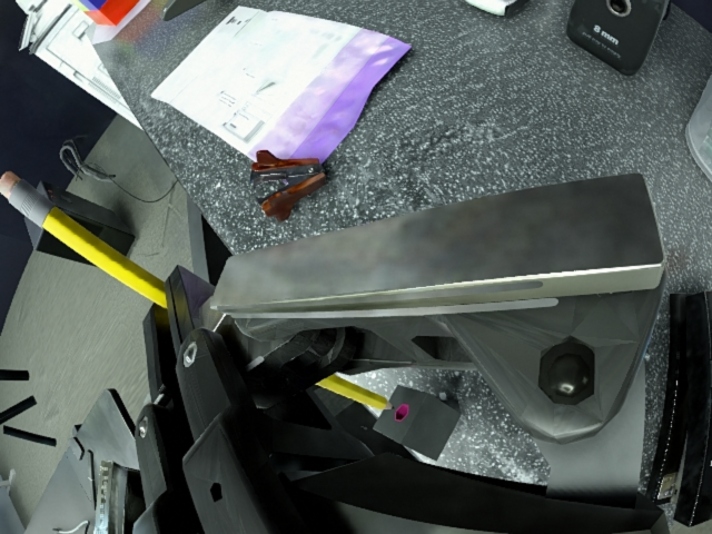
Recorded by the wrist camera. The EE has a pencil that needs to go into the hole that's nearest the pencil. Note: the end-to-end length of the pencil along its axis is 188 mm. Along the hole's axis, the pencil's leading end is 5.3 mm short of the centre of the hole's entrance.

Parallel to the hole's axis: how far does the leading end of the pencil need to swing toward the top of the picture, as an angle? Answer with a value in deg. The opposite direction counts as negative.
-5
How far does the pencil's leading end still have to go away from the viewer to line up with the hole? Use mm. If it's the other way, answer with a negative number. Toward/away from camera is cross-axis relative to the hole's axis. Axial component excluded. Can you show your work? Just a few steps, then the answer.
Leading end at [394, 408], hole at [401, 412]
Gap along the axis ≈ 5.3 mm
Pushed straight in, it lands at [401, 412]
Its miss has a component of 0.5 px away from the viewer
Scale that way ≈ 1.06 px/mm
Offset = 0.5 / 1.06 = 0.5 mm
=> -0.5
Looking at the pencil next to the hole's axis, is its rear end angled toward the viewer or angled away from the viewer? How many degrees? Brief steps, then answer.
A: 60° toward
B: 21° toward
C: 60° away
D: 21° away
If it were straight, the pencil would be seen about 56° from end-on
It's seen about 35° from end-on
Its rear end leans 56 - 35 = 21° toward the viewer, so its leading end points away from the viewer
=> B
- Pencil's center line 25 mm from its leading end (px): [365, 396]
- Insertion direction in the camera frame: [0.76, 0.60, 0.25]
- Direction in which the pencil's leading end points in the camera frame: [0.62, 0.52, 0.59]
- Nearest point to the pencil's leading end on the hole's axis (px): [394, 408]
